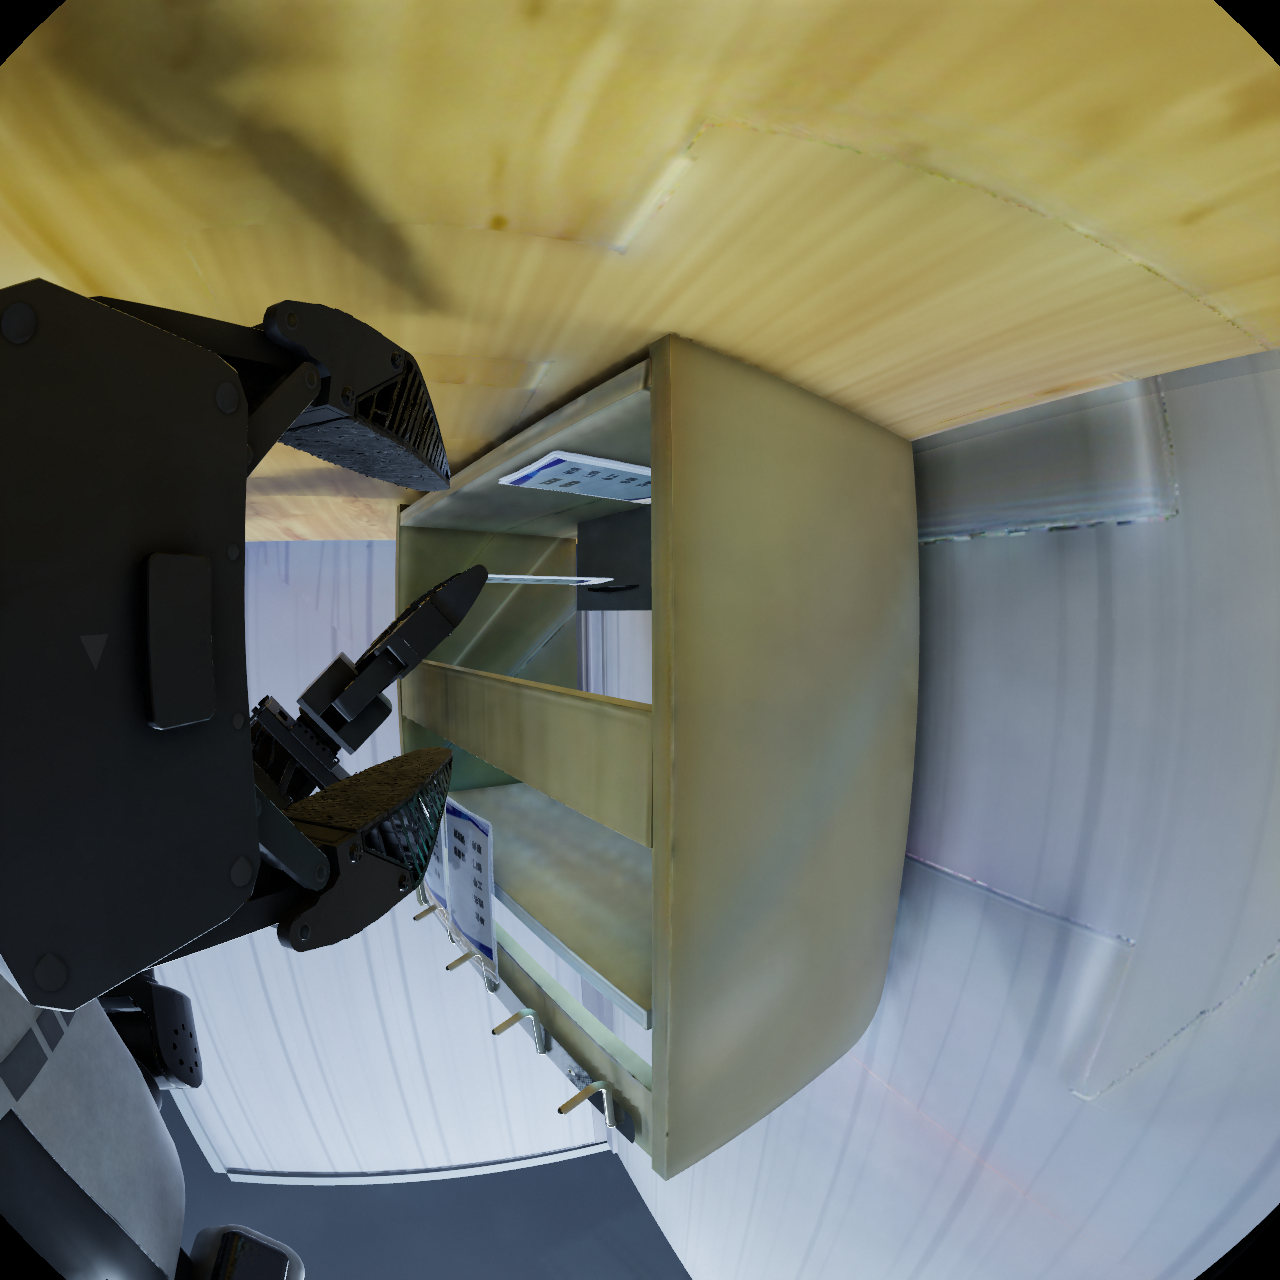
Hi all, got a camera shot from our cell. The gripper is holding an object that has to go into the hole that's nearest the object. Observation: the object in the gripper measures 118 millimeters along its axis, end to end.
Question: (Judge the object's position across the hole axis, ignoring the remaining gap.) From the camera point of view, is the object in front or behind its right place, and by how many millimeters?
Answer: Behind, 15.1 mm
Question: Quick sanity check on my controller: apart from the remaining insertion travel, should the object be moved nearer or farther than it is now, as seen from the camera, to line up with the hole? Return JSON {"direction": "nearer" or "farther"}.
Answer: {"direction": "nearer"}
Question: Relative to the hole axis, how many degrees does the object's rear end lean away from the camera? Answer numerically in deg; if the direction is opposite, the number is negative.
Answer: 9.4
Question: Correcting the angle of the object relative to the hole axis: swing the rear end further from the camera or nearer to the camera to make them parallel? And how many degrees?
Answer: 9.4° nearer
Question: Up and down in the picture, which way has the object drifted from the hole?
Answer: Up
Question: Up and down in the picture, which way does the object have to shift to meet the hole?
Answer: Down
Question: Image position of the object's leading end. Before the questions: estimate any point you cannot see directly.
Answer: (596, 582)
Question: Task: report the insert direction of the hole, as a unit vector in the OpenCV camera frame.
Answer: [0.80, -0.02, 0.60]
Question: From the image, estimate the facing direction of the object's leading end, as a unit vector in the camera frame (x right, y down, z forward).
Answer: [0.89, -0.01, 0.46]
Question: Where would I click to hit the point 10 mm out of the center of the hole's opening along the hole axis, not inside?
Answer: (601, 589)
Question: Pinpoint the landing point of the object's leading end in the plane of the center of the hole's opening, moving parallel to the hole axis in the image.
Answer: (602, 582)
